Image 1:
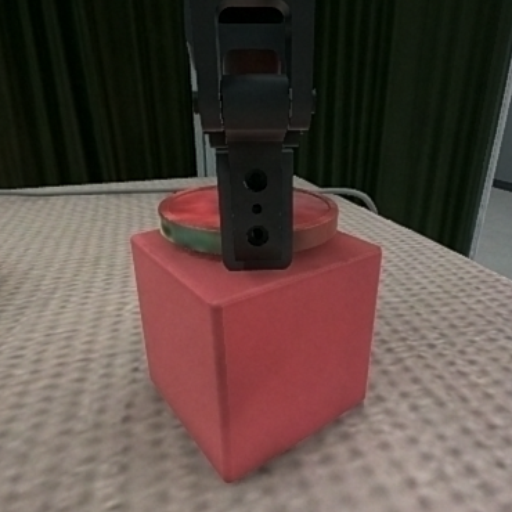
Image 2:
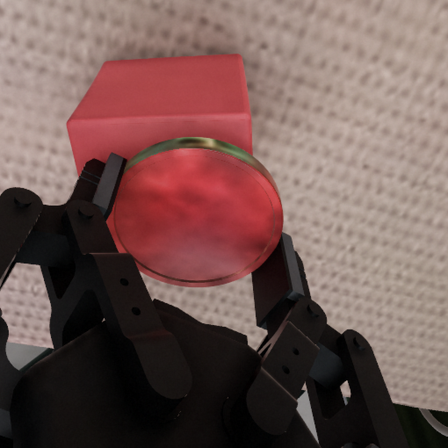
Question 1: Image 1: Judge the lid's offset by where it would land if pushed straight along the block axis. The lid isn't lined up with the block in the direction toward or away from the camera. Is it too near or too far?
Too far

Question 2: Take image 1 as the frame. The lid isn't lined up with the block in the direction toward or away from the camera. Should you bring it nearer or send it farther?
Nearer

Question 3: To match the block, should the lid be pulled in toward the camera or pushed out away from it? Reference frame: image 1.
Pulled in
